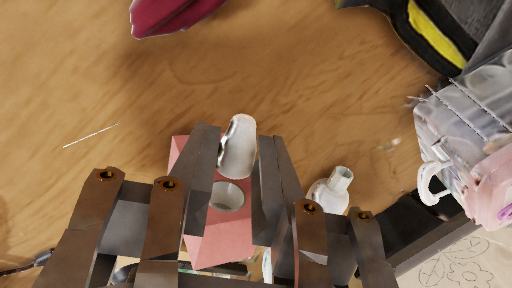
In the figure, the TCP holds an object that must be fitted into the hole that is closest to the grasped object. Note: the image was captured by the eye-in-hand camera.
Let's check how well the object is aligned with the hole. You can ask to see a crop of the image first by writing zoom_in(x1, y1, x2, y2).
zoom_in(130, 80, 270, 220)
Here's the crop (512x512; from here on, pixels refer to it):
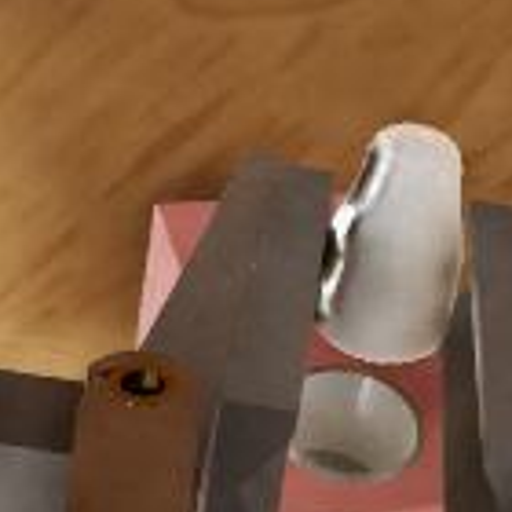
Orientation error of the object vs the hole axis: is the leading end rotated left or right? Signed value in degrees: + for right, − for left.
2
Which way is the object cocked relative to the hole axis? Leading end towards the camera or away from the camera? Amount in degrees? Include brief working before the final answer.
Leading end at (375, 326)
30 mm back along its center line: (423, 141)
If it were straight, that would be at (426, 155)
The difference has a component of 13.9 px away from the camera
At about 4.3 px/mm, that's 13.9 / 4.3 = 3.2 mm
Its back end leans asin(3.2 / 30) = 6° that way, so its leading end points towards the camera
Answer: 6° towards
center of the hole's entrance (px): (348, 421)
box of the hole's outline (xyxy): [278, 371, 417, 476]
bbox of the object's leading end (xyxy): [307, 285, 442, 369]
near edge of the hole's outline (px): (333, 473)
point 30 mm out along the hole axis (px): (394, 268)
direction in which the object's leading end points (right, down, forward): [-0.24, 0.83, 0.50]
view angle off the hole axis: 44°
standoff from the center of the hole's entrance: 16.5 mm
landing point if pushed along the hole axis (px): (351, 406)
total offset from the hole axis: 3.3 mm
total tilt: 6°
